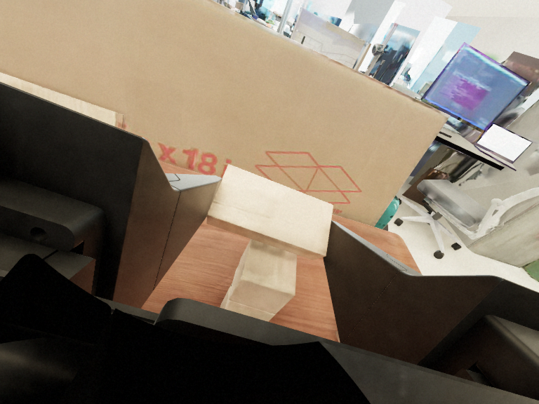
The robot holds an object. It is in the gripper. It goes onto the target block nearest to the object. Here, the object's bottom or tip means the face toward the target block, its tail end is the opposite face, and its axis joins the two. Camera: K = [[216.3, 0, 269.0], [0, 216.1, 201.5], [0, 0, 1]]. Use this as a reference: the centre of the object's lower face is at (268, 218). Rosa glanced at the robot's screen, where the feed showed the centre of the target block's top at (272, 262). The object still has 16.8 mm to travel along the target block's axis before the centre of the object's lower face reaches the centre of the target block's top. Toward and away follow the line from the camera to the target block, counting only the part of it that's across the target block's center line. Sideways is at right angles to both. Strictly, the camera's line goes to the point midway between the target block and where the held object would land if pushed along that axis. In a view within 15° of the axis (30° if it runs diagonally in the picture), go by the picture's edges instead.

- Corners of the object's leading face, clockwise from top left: (225, 176), (321, 213), (313, 260), (206, 223)
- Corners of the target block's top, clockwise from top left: (251, 233), (297, 249), (296, 296), (240, 278)
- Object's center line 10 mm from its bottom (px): (274, 212)
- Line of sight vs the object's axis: 24°
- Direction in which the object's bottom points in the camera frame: [-0.28, 0.36, 0.89]
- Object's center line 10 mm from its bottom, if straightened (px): (275, 205)
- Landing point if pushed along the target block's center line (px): (259, 235)
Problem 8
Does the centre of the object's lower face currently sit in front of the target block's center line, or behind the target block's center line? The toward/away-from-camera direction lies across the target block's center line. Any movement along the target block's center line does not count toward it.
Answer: Behind
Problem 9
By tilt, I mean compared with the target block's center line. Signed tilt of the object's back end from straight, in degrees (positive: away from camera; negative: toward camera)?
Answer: -23°
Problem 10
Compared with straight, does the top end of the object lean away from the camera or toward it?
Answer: toward
